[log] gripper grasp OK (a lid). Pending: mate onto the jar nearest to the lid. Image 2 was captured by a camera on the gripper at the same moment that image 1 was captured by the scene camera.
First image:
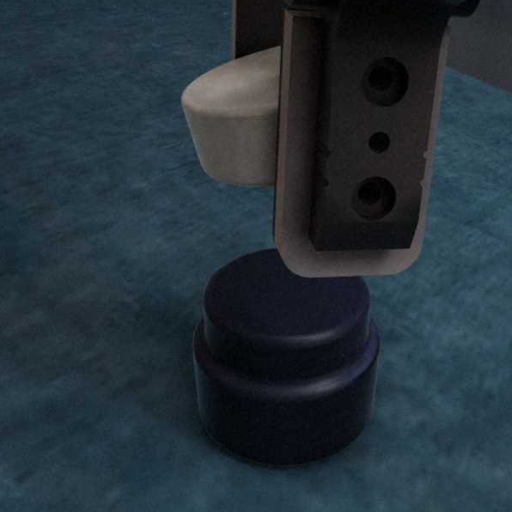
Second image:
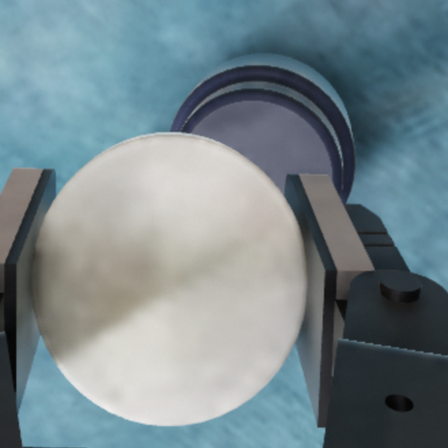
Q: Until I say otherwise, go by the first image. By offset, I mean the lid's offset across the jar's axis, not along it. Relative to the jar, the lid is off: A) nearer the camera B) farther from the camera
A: A
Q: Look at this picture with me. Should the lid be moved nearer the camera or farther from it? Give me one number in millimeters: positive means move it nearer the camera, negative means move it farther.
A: -9.4 mm
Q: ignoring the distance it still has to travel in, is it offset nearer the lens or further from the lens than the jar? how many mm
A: nearer the lens, 9.4 mm
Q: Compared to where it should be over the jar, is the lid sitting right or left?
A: right
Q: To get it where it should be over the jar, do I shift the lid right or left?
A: left
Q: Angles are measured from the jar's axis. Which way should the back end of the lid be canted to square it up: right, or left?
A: It should be canted right.
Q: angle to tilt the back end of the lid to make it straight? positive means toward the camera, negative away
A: +6.8°
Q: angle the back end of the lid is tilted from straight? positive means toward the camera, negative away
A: -6.8°
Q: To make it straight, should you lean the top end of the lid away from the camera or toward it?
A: toward
